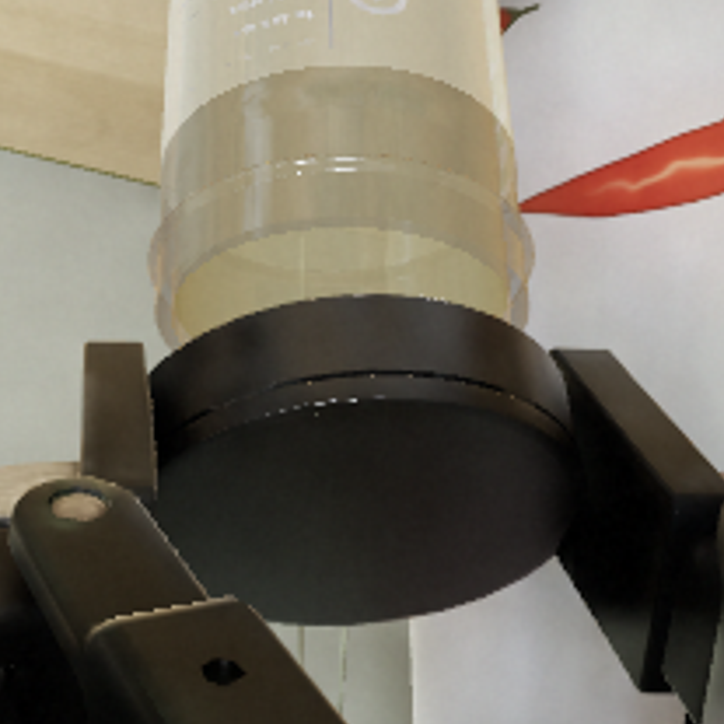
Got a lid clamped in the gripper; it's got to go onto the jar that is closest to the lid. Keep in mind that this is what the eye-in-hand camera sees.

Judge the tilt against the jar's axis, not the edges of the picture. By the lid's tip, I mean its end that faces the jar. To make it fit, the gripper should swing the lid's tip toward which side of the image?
Right

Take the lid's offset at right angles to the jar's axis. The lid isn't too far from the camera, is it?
No, it isn't.

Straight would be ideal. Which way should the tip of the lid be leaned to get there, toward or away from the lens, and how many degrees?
Toward the lens, 7°

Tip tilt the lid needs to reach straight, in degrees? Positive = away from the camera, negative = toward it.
-7°
